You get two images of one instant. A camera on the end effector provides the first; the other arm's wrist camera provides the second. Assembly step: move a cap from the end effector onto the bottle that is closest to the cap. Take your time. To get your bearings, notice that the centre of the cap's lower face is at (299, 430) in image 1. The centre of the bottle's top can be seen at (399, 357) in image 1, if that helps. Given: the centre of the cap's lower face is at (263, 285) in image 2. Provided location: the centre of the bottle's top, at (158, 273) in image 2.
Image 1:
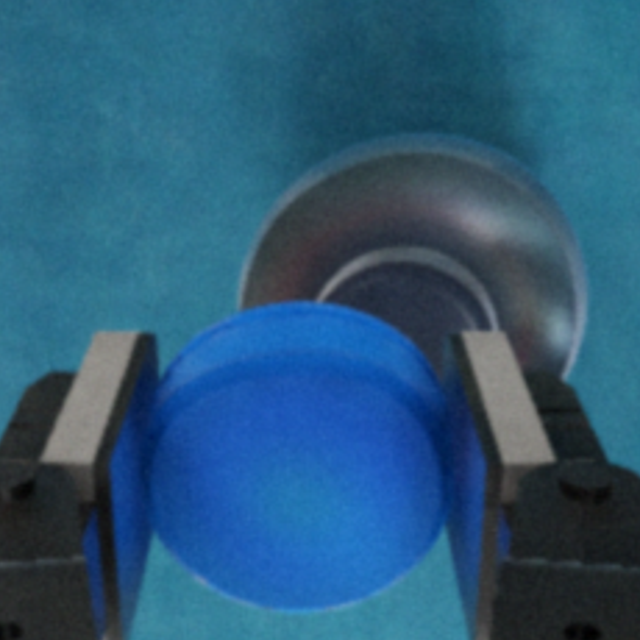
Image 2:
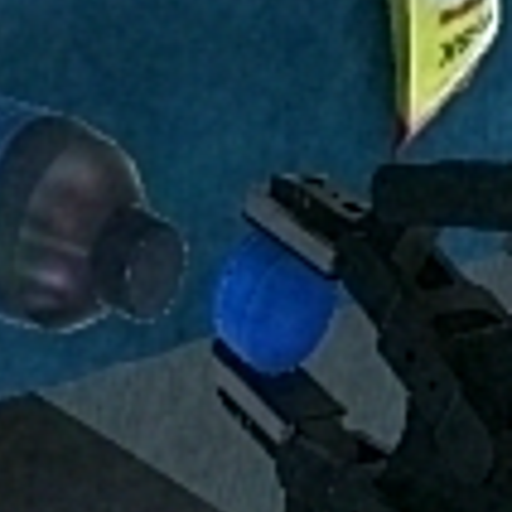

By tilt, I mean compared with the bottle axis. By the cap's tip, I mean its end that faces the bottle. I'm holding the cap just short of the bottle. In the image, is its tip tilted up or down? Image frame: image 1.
Up
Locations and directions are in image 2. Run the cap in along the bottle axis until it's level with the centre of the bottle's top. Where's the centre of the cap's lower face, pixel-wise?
(159, 238)
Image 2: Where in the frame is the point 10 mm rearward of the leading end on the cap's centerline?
(285, 304)
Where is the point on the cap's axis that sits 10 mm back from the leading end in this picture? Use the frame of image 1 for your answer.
(299, 471)
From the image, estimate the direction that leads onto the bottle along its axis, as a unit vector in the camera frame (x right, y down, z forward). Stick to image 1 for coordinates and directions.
[0.11, -0.09, 0.99]
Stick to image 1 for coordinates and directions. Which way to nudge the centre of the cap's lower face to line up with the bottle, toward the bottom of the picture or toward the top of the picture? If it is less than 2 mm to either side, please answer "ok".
ok
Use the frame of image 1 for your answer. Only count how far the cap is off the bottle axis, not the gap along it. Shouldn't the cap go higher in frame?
Yes
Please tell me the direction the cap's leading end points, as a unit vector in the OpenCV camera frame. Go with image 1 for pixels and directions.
[-0.01, -0.31, 0.95]
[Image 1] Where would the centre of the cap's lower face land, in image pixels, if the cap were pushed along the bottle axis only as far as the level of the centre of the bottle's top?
(331, 366)
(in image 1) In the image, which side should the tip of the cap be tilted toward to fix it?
Right
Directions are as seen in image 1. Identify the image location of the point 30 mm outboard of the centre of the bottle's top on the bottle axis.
(387, 403)
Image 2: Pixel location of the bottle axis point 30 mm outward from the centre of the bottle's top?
(236, 311)
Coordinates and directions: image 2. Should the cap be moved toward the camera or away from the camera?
away from the camera
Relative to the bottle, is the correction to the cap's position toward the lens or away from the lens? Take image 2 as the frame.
Away from the lens
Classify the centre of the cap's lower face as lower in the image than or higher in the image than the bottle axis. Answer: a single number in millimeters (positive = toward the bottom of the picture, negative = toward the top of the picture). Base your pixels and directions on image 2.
-8.5
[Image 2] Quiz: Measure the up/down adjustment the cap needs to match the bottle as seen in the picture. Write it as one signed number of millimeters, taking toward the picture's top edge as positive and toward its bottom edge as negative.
-8.5 mm
